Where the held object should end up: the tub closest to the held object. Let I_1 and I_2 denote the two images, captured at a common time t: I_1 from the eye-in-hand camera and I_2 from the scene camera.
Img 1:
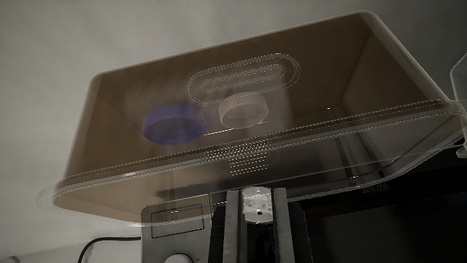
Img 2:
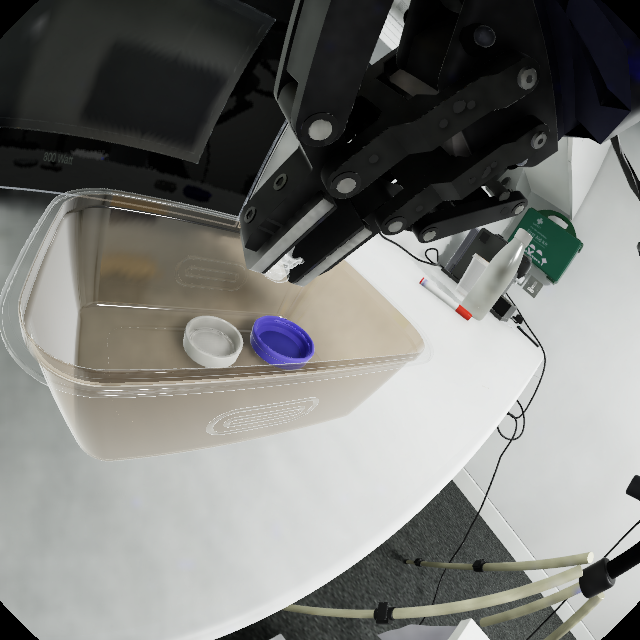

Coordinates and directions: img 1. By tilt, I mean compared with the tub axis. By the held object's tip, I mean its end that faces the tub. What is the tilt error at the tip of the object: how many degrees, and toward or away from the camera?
13° away from the camera
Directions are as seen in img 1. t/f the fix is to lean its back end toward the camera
false
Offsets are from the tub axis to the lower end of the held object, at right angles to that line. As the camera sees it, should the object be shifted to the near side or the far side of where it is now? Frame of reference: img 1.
the far side
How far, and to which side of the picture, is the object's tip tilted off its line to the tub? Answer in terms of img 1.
12° to the right
